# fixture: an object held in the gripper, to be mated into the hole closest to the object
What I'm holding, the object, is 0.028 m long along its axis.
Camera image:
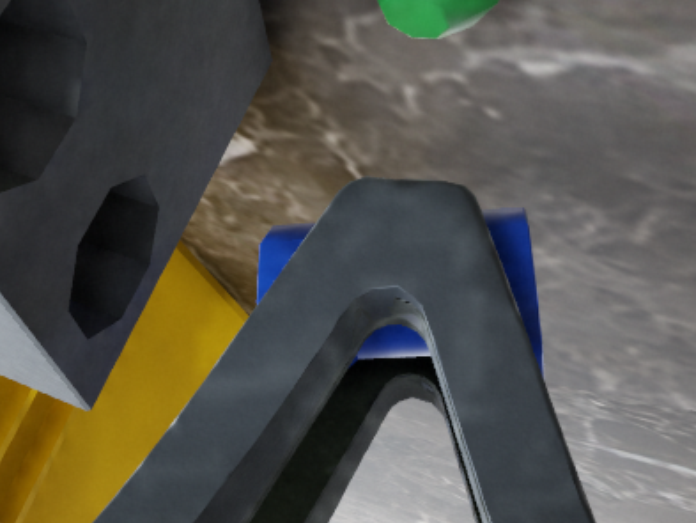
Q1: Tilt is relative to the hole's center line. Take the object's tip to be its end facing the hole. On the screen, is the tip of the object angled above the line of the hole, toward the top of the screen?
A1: No

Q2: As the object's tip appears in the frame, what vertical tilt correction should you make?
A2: Tip tilted up

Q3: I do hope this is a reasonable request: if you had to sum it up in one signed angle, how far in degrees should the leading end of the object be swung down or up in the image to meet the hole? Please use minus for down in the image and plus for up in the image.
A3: +22°

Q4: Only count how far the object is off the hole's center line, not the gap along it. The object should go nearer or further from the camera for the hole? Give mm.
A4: Nearer, 5.2 mm.

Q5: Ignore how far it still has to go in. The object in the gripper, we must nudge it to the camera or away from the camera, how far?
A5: To the camera, 5.2 mm.

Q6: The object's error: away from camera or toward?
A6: Away from the camera.

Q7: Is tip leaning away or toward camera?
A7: toward
